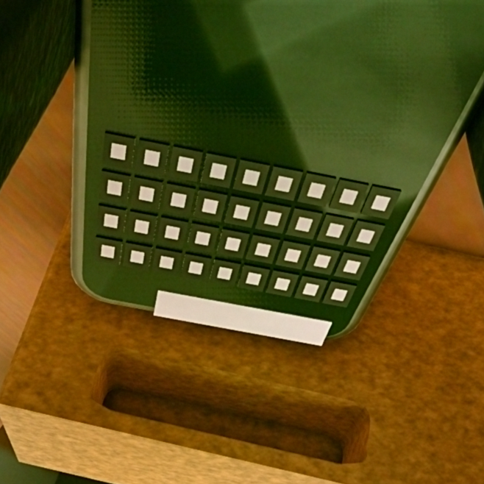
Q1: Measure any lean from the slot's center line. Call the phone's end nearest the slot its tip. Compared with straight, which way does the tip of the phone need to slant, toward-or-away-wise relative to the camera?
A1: Away from the camera
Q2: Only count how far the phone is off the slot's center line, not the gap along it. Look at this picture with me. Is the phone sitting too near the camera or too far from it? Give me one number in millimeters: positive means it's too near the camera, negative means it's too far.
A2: -12.4 mm
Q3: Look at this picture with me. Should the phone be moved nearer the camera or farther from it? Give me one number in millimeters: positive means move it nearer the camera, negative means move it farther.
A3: +12.4 mm
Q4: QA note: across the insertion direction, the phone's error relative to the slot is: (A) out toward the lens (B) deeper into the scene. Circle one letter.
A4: B
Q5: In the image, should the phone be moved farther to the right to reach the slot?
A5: Yes
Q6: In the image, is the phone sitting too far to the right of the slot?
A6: No
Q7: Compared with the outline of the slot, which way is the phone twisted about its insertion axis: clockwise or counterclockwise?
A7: It's twisted counterclockwise.
